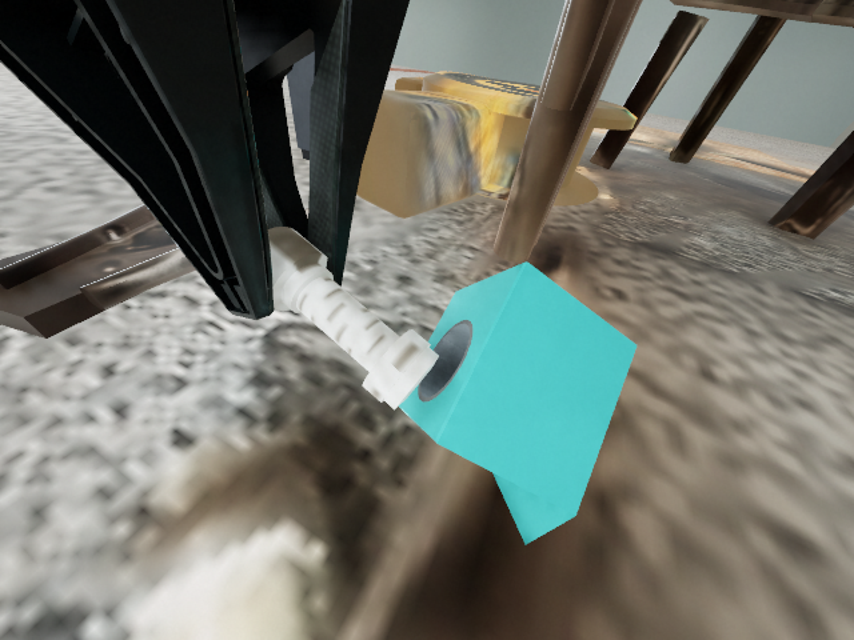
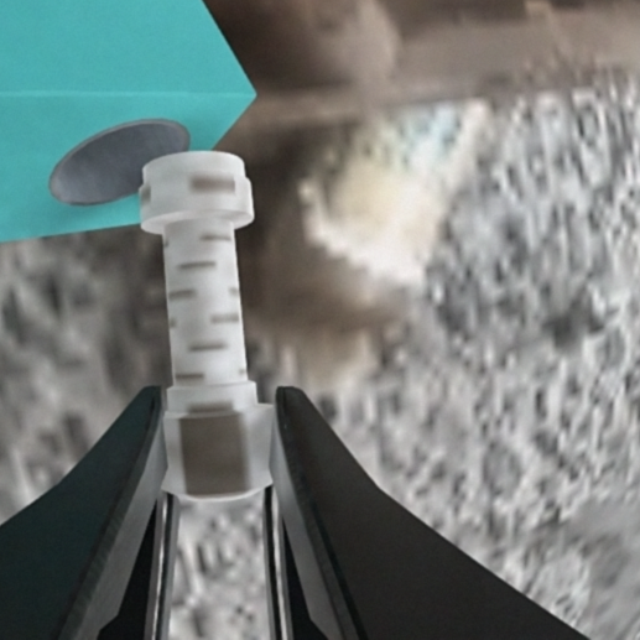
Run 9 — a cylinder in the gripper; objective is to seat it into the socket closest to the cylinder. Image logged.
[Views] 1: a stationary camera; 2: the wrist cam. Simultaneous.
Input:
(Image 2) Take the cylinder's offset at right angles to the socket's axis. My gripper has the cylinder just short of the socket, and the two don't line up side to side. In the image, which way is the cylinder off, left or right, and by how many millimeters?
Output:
Right, 11.1 mm
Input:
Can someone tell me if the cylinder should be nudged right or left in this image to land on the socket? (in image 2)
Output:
It should be nudged left.
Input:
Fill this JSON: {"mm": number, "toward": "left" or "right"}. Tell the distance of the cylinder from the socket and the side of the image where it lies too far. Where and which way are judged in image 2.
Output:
{"mm": 11.1, "toward": "right"}
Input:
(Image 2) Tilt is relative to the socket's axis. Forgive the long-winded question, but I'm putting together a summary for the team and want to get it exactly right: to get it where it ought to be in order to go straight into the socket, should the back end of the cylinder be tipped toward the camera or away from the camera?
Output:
Toward
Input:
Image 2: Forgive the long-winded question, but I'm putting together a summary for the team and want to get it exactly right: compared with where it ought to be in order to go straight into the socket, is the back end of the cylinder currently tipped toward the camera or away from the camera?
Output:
Away
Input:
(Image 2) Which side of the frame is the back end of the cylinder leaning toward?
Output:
Left
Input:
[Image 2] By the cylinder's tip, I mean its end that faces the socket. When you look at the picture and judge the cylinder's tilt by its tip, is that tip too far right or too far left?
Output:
The tip is too far right.
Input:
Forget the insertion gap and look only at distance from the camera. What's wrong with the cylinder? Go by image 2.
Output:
Too far from the camera.
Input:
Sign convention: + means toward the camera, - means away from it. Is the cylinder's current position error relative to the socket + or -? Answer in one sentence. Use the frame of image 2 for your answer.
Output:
The error is -.
